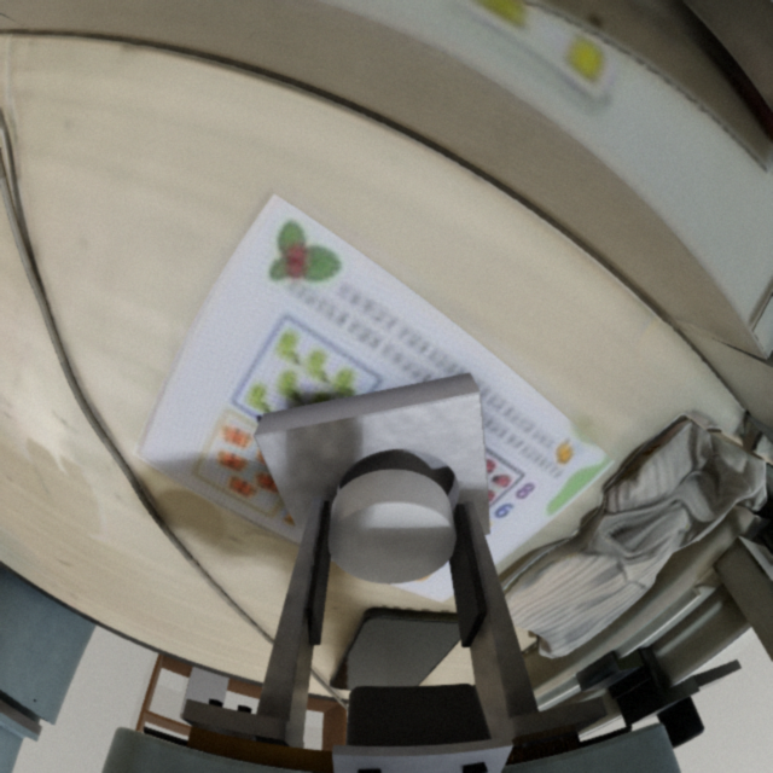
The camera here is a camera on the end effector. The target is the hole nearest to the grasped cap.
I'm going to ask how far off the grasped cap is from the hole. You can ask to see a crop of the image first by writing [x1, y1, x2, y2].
[230, 410, 510, 690]
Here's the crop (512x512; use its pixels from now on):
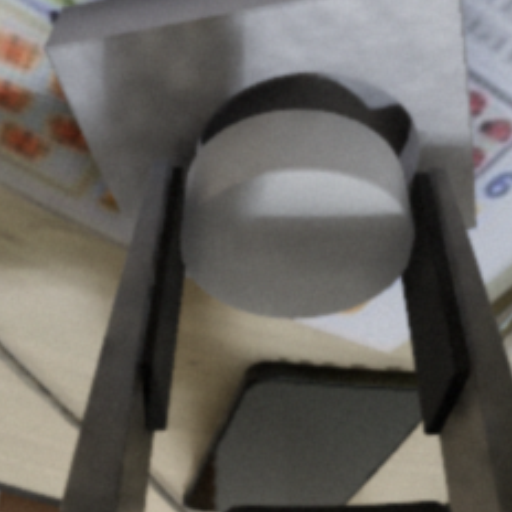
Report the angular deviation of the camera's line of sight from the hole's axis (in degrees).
43°
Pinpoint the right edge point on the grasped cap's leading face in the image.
(403, 184)
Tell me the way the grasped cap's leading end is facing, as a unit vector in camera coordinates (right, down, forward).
[-0.02, -0.44, 0.90]
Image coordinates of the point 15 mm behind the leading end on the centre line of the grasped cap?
(297, 239)
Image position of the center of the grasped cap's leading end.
(295, 193)
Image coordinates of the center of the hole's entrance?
(308, 162)
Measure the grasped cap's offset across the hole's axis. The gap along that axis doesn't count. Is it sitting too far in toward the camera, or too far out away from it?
Too far out away from it
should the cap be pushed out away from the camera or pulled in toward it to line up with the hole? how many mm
pulled in toward the camera, 4.9 mm
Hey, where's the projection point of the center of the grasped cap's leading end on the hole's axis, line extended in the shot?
(310, 178)
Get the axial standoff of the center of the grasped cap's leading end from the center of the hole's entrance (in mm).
5.4 mm
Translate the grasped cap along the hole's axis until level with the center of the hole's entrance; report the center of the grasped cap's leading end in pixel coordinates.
(294, 178)
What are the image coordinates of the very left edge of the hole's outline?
(197, 170)
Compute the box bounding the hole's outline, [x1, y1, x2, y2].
[196, 72, 418, 236]
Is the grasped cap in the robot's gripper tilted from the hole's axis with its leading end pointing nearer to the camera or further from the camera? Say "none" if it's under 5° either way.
none
